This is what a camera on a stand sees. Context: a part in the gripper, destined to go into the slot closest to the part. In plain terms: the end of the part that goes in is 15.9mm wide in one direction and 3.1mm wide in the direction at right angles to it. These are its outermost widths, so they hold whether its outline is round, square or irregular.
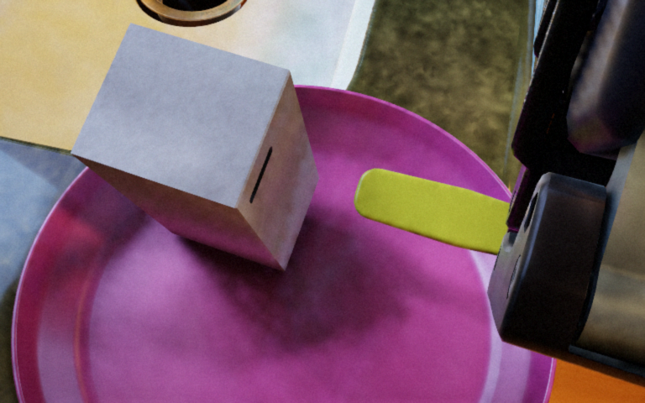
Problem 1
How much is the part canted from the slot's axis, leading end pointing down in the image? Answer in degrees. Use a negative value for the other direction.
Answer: +2
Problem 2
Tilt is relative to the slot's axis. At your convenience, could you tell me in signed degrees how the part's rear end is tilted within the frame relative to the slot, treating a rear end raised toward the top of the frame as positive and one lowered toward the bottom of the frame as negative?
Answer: +2°
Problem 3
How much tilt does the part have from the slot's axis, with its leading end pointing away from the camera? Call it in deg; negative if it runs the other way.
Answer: 0
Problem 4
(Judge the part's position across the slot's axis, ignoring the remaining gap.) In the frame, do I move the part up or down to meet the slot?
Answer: down
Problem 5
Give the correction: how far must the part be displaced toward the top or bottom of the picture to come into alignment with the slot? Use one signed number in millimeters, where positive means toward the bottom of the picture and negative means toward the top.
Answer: +4.4 mm
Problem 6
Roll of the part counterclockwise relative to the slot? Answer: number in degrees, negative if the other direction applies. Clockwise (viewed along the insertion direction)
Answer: +2
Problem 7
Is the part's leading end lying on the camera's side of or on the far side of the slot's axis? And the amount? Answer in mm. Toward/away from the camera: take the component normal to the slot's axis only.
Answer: Far side, 6.6 mm
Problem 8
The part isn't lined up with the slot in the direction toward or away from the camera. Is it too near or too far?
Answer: Too far
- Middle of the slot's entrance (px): (261, 174)
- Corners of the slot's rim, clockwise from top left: (271, 144), (272, 149), (251, 204), (249, 200)
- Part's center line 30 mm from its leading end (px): (463, 219)
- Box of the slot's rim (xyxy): [249, 144, 272, 204]
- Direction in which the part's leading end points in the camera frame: [-0.95, -0.28, 0.16]
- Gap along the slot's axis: 25.2 mm
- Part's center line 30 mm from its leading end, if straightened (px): (462, 222)
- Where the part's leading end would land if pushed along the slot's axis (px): (271, 161)
